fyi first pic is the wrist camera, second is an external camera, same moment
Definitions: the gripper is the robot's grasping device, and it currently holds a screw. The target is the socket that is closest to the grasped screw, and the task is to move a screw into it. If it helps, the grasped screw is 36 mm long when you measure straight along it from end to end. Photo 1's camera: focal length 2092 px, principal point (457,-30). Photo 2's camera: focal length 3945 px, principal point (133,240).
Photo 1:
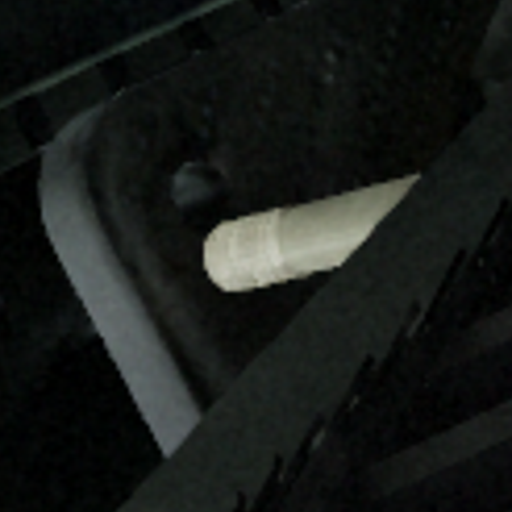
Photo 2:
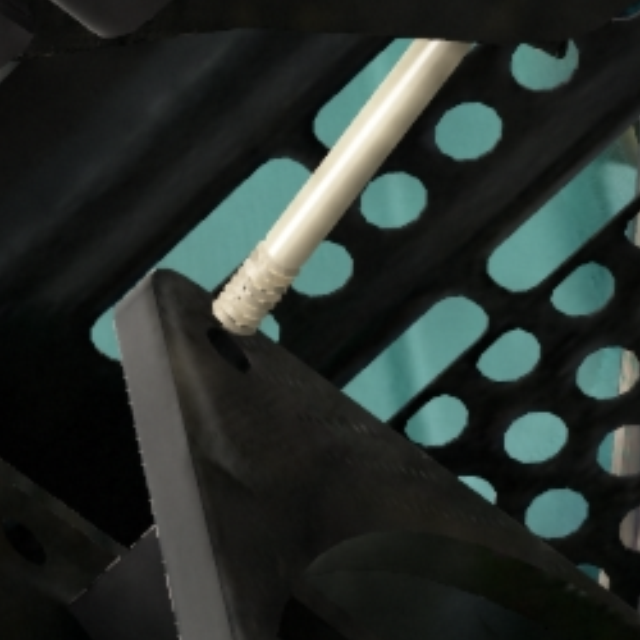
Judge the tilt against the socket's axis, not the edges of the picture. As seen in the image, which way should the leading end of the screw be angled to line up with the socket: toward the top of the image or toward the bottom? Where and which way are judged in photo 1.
bottom
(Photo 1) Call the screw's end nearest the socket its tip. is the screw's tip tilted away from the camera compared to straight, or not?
yes
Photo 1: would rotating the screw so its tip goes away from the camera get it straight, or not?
no
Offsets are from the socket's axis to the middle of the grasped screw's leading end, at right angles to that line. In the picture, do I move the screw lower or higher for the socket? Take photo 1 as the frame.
Move it higher in the picture.
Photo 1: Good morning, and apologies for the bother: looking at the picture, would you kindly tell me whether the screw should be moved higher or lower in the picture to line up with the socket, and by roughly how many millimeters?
Higher, by 3.1 mm
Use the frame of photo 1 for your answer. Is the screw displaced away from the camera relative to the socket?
No
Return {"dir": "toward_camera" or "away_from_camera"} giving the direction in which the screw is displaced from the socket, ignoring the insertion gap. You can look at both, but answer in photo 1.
{"dir": "toward_camera"}
